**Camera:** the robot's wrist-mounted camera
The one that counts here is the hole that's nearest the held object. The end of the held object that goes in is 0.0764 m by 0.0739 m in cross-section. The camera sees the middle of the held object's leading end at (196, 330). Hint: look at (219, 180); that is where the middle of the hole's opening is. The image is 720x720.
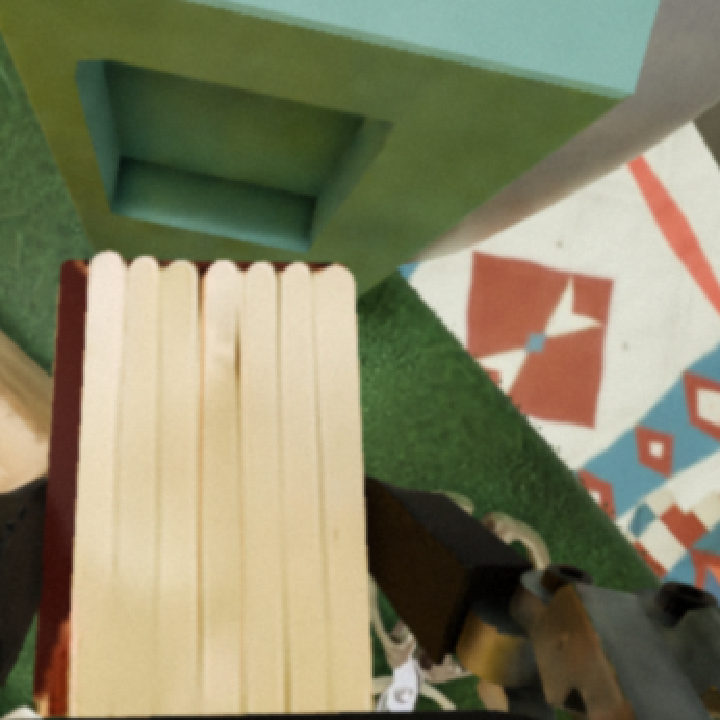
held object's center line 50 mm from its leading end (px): (199, 480)
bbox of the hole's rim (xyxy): [66, 50, 401, 253]
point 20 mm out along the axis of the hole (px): (207, 248)
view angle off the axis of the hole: 62°
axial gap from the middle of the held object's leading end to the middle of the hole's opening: 43.9 mm
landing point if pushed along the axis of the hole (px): (222, 187)
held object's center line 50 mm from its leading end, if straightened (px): (169, 480)
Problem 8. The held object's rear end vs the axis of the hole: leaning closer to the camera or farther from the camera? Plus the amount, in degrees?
closer, 17°
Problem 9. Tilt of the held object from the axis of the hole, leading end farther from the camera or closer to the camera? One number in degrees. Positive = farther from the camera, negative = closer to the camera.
17
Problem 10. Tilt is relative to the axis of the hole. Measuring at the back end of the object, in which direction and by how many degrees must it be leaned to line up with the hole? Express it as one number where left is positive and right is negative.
+10°
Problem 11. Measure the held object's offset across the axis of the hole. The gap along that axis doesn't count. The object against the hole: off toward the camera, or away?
away
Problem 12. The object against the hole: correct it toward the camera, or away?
toward the camera
